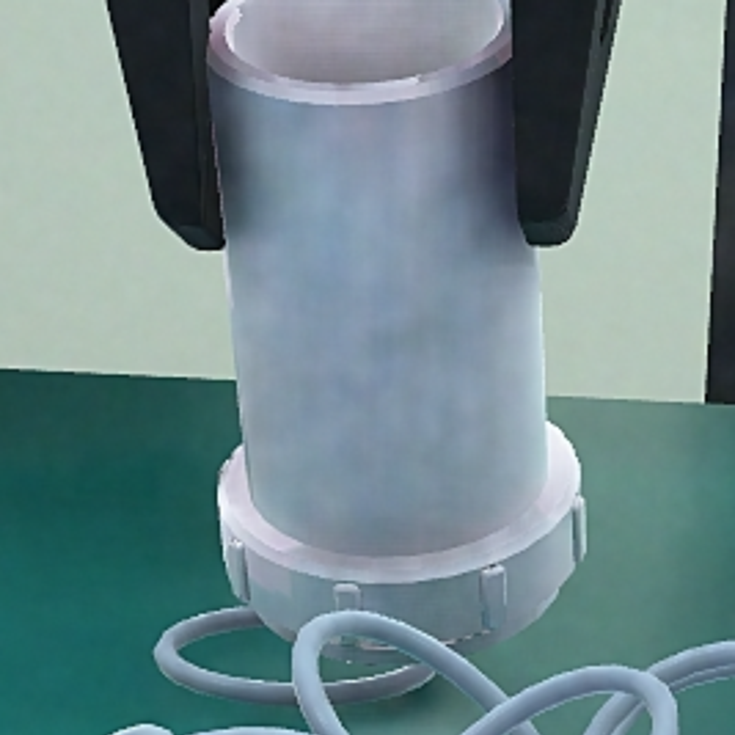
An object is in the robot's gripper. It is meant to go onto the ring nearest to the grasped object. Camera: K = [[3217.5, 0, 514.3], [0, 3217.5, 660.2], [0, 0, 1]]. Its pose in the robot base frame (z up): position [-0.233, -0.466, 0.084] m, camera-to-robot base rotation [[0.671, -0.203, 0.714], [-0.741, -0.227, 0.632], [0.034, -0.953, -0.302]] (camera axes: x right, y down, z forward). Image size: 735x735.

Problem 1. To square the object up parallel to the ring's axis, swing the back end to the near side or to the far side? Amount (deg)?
18 degrees to the far side
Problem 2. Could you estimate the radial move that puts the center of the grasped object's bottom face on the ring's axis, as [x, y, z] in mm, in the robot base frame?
[-6.3, 6.4, 0.0]
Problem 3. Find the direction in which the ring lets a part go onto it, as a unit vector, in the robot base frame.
[0.00, 0.00, -1.00]
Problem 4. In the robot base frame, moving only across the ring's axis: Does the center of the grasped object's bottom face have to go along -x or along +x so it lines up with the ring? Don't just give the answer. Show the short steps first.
Move right ≈ -9.0 mm, along [0.70, -0.71, 0.00]
Move to the far side ≈ 0.0 mm, along [0.71, 0.70, 0.00]
x: -9.0 × 0.7 + 0.0 × 0.71 = -6.3 mm
So: -x
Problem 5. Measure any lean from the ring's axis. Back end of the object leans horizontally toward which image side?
Left
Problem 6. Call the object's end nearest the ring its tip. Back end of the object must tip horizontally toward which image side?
Right
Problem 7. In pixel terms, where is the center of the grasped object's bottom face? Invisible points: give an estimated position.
(406, 578)
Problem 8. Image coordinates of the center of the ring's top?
(297, 643)
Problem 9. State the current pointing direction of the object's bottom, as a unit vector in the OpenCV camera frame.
[0.04, 0.81, 0.59]
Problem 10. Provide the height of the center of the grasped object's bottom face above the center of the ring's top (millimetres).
5.9
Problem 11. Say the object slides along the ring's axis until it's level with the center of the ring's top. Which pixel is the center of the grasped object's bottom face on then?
(404, 646)
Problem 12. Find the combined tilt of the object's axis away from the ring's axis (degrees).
19
